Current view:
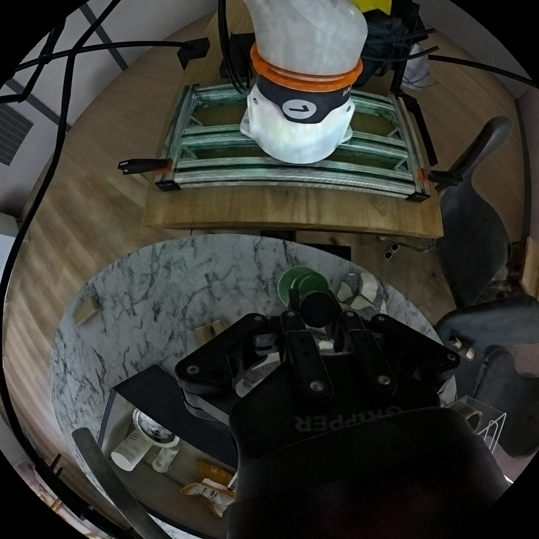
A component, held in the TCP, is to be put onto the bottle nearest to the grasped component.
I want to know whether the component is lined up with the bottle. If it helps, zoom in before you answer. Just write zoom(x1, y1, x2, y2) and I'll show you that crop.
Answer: zoom(250, 260, 350, 360)
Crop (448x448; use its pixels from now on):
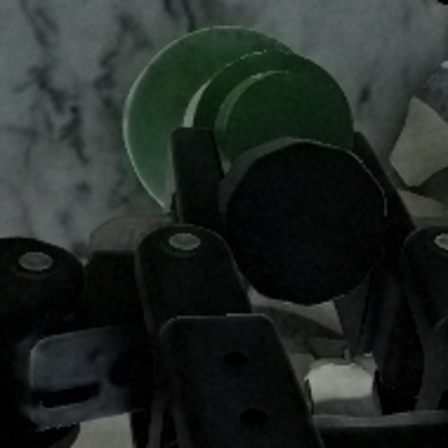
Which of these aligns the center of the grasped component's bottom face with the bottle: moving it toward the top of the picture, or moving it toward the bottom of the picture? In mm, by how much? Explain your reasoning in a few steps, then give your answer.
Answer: Leading end at (287,214), bottle at (290,136)
Gap along the axis ≈ 6.3 mm
Pushed straight on, it lands at (280,210)
Its miss has a component of 73.8 px toward the bottom of the picture
Scale that way ≈ 6.51 px/mm
Offset = 73.8 / 6.51 = 11.3 mm
Answer: 11.3 mm up
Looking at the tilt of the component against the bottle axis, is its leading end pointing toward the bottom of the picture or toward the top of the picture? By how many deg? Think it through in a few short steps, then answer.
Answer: Leading end at (287,214)
10 mm back along its center line: (300,222)
If it were straight, that would be at (300,221)
The difference has a component of 1.2 px toward the bottom of the picture
At about 7.23 px/mm, that's 1.2 / 7.23 = 0.2 mm
Its back end leans asin(0.2 / 10) = 1° that way, so its leading end points toward the top of the picture
Answer: 1 degree up
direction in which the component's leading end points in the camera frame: [0.02, 0.05, 1.00]
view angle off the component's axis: 12 degrees
